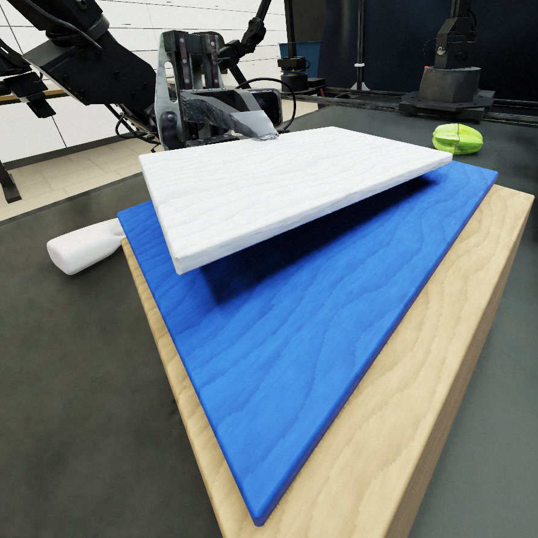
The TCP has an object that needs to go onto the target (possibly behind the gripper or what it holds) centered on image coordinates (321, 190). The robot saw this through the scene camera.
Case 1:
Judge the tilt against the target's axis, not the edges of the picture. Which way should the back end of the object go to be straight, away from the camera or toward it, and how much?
Toward the camera, 6 degrees.
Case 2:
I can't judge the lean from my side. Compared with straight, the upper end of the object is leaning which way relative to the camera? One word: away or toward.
away
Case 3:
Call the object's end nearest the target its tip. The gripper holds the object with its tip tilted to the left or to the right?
The tip is tilted to the left.
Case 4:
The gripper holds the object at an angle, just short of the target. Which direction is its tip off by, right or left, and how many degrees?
Left, 3 degrees
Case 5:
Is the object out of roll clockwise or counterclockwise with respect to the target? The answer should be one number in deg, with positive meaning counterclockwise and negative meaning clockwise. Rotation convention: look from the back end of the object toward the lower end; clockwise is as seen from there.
-7
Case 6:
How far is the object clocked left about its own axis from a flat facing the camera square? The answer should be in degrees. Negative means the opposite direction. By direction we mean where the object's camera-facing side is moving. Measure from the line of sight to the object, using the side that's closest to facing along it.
-34
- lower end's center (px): [299, 164]
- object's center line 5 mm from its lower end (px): [298, 155]
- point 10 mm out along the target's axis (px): [320, 173]
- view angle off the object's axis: 71 degrees
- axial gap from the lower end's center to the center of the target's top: 15 mm
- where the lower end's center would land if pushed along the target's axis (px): [301, 188]
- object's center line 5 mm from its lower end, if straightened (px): [298, 156]
